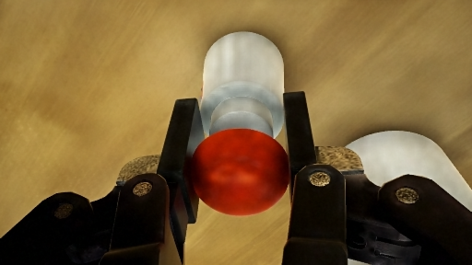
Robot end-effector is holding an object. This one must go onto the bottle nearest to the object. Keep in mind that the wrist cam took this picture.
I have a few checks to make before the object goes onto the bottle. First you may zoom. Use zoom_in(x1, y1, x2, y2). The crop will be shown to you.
zoom_in(170, 70, 320, 220)
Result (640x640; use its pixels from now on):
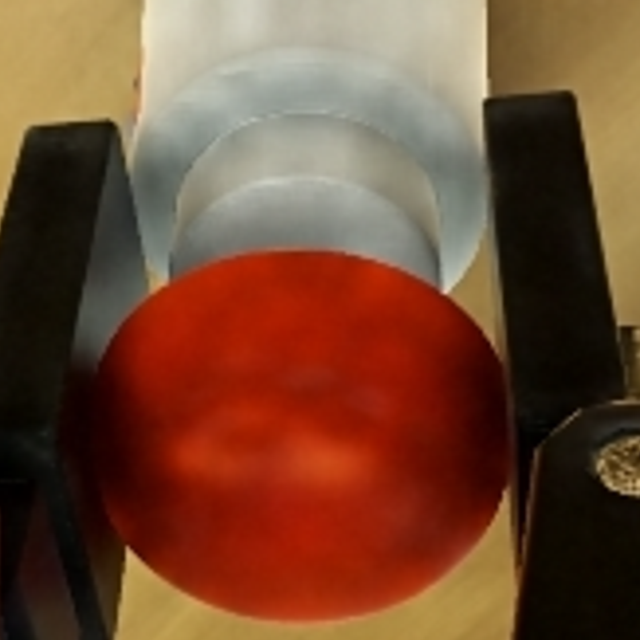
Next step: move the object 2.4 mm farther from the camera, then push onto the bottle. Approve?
Yes. It's already straight, so go ahead.
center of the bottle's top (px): (304, 294)
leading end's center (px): (301, 409)
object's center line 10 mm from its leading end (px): (297, 510)
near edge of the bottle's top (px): (308, 179)
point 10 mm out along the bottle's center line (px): (300, 376)
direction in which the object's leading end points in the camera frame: [0.04, -0.62, 0.79]
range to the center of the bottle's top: 14.1 cm
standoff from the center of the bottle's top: 16.4 mm
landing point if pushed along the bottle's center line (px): (306, 270)
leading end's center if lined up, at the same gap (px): (298, 434)
